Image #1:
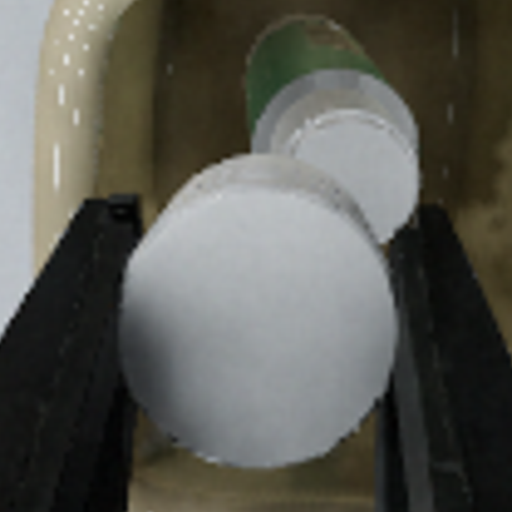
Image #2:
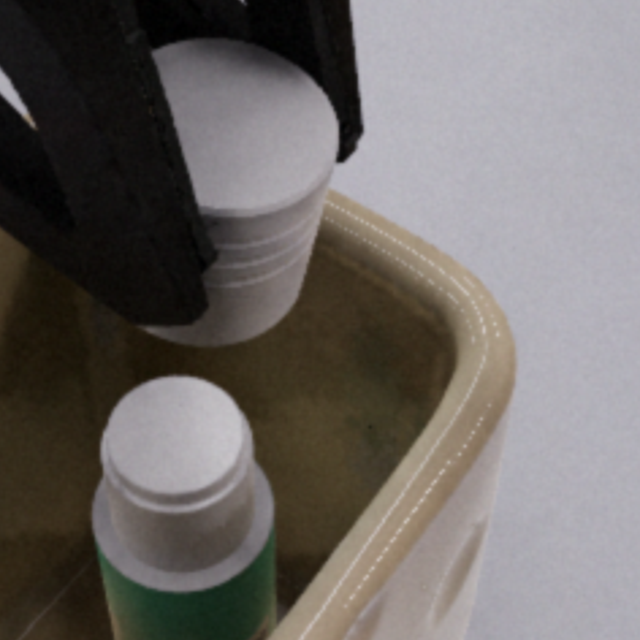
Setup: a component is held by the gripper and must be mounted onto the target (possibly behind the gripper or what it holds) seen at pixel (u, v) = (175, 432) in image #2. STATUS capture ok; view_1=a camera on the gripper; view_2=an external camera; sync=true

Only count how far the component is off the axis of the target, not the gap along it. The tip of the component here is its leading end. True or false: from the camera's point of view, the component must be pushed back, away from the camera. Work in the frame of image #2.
False
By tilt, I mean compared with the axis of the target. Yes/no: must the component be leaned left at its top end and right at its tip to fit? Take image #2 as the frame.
yes
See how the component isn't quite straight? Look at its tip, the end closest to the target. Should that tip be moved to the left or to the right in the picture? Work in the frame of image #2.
Right
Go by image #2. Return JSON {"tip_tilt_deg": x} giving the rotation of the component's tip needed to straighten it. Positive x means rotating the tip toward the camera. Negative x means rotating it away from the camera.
{"tip_tilt_deg": 2}
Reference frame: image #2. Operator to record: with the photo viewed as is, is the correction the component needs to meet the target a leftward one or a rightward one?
Leftward
